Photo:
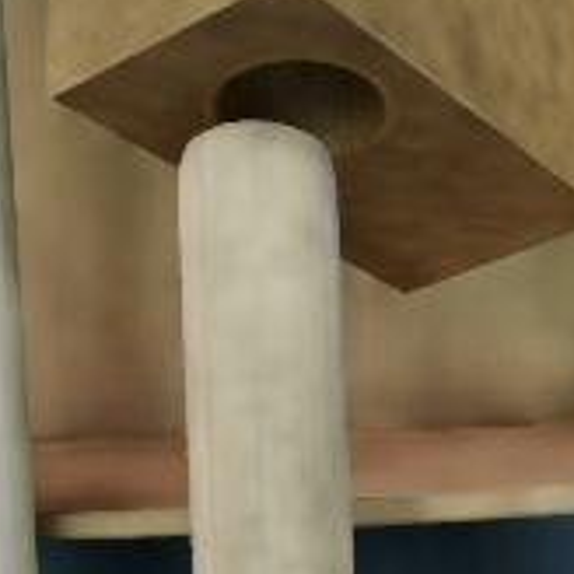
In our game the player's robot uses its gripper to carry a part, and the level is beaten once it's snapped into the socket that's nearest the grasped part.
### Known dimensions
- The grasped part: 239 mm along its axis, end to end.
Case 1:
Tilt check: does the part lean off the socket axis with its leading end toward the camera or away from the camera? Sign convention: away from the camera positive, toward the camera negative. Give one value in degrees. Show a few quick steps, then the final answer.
Leading end at (255, 139)
30 mm back along its center line: (265, 432)
If it were straight, that would be at (263, 419)
The difference has a component of 15.6 px away from the camera
At about 3.82 px/mm, that's 15.6 / 3.82 = 4.1 mm
Its rear end leans asin(4.1 / 30) = 8° that way, so its leading end points toward the camera
So: -8
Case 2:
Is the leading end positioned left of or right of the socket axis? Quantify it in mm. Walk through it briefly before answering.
Leading end at (255, 139), socket at (300, 111)
Gap along the axis ≈ 3.4 mm
Pushed straight in, it lands at (255, 109)
Its miss has a component of 45.4 px left
Scale that way ≈ 10.02 px/mm
Offset = 45.4 / 10.02 = 4.5 mm
So: 4.5 mm left
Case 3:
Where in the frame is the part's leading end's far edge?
(257, 166)
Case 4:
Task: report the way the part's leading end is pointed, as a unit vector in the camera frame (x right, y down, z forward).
[-0.05, -0.99, 0.16]
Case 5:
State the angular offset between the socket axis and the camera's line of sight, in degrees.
58
